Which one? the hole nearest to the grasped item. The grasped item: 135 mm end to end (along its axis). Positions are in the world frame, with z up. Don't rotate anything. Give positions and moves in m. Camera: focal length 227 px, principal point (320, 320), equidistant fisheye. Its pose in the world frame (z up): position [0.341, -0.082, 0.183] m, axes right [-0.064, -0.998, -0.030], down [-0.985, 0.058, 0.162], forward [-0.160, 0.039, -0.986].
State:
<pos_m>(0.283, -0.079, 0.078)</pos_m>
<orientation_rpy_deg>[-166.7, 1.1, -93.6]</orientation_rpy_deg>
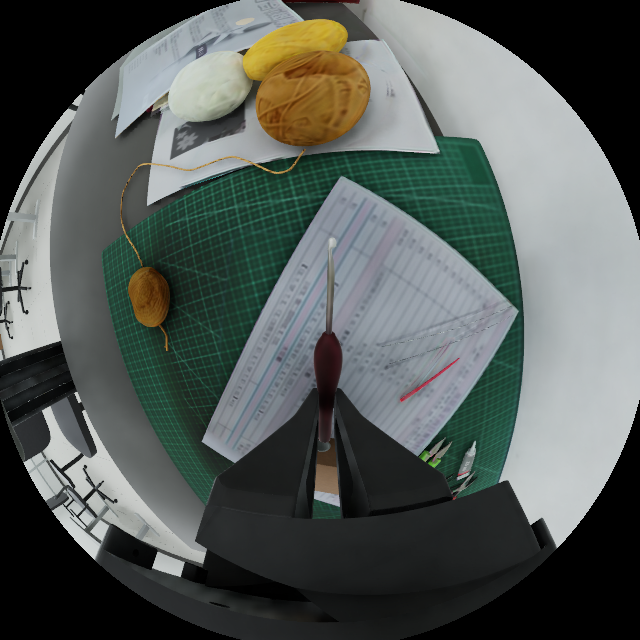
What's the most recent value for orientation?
[-166.7, 1.1, -93.6]

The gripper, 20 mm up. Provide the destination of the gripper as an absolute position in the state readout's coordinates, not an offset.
(0.283, -0.079, 0.098)

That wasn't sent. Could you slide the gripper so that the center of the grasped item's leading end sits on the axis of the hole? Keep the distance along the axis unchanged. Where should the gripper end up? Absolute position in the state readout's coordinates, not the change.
(0.283, -0.077, 0.080)
